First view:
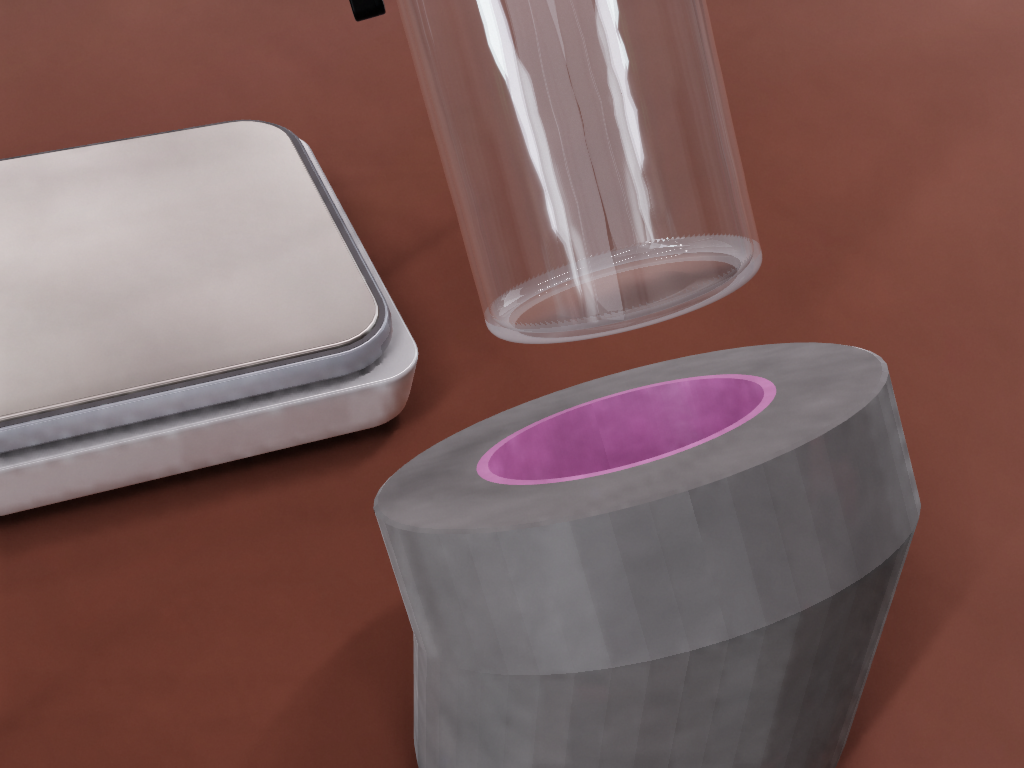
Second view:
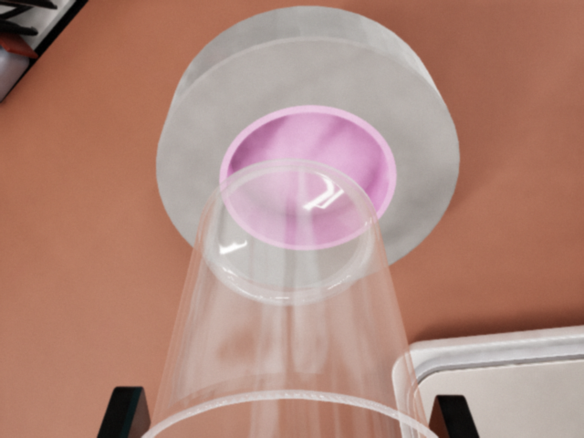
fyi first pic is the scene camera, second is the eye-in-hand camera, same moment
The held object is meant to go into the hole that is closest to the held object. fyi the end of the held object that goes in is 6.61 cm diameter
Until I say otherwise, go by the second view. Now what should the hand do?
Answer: Swing the held object's tail end 5 degrees to the far side, pivoting on its leading end. Move the held object 8.4 mm right. Then guide it straight in.
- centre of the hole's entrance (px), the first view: (624, 426)
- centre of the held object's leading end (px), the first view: (625, 297)
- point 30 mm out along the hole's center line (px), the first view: (590, 306)
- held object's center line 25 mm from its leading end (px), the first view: (599, 195)
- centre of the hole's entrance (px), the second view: (308, 185)
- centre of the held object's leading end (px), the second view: (289, 233)
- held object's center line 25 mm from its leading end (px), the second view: (289, 277)
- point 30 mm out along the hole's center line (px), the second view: (311, 232)
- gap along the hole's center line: 29.5 mm
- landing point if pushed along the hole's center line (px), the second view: (287, 186)
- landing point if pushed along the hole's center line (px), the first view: (657, 415)
